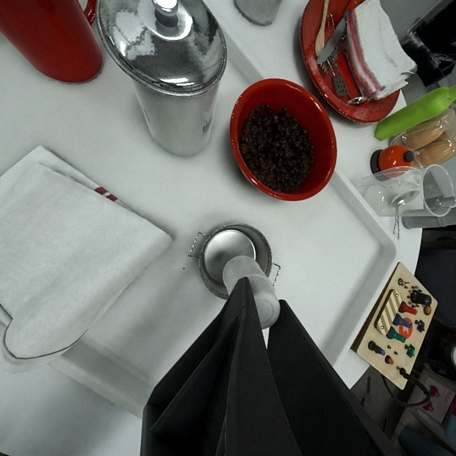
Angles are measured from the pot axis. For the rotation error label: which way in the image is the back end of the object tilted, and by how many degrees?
Left, 9°

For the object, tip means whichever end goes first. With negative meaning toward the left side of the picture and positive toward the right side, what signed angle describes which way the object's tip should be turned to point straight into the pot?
-9°

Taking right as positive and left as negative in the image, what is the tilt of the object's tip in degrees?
9°

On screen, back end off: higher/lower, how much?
Lower, 5°

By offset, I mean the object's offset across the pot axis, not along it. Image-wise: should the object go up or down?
Up

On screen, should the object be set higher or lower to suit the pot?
higher
